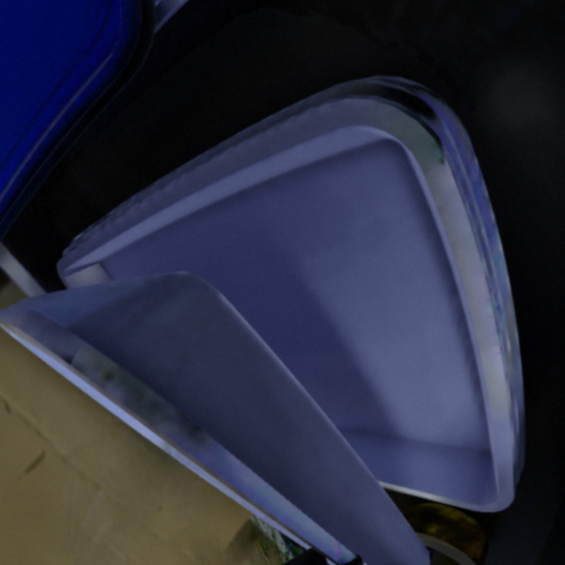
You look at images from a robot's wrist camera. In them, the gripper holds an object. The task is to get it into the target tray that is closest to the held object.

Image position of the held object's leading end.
(184, 396)
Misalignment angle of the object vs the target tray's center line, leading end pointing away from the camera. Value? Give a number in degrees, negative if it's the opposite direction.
-12.1
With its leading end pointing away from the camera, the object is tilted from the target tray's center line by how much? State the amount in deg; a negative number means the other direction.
-12.1
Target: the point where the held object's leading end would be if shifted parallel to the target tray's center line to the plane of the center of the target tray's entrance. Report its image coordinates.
(225, 348)
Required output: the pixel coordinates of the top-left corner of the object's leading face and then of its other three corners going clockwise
(26, 296), (199, 264), (434, 556), (181, 423)
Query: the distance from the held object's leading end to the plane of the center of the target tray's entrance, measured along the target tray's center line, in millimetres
41
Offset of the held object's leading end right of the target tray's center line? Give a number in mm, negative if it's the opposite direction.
-15
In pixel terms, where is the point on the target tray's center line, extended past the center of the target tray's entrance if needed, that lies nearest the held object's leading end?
(205, 411)
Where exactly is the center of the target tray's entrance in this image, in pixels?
(245, 362)
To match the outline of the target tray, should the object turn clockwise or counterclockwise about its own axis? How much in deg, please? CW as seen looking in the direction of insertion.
0.9° counterclockwise
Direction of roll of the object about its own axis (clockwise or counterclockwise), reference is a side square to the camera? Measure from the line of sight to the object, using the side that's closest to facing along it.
clockwise
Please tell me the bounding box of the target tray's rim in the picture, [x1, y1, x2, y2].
[63, 113, 499, 510]
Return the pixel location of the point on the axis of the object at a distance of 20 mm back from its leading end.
(164, 424)
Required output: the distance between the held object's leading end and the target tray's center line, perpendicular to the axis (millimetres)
15
